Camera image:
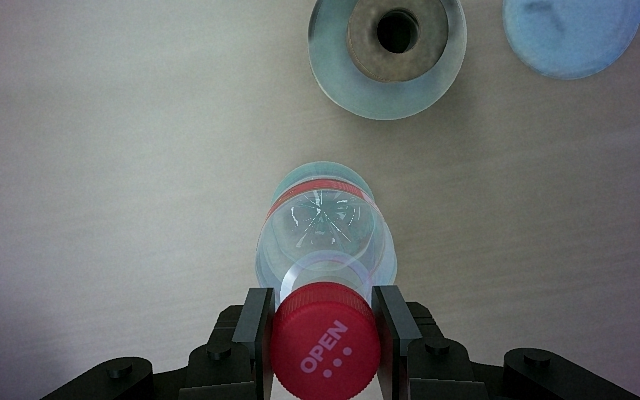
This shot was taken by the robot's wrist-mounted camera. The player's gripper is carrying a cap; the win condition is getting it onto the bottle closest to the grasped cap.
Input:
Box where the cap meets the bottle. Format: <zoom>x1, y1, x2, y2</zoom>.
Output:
<zoom>190, 140, 450, 400</zoom>
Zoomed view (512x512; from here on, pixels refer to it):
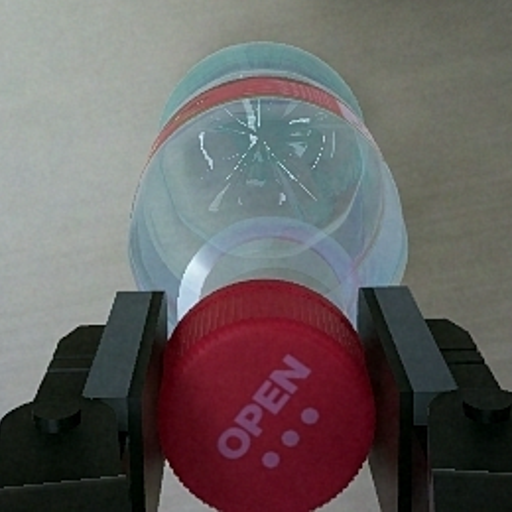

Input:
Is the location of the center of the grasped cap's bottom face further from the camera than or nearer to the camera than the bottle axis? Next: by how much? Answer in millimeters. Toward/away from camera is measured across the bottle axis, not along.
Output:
Nearer, 2 mm

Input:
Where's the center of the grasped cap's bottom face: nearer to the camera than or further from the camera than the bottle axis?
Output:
Nearer
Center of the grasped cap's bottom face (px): [264, 376]
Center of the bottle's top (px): [271, 308]
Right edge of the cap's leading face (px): [366, 371]
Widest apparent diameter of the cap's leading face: 205 px
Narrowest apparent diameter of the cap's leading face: 192 px
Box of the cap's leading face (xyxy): [162, 278, 366, 470]
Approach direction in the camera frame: [-0.01, -0.19, 0.98]
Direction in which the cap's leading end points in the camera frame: [-0.02, -0.18, 0.98]
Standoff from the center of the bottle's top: 32 mm
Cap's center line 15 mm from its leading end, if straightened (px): [265, 426]
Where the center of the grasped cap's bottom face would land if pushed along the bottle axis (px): [261, 295]
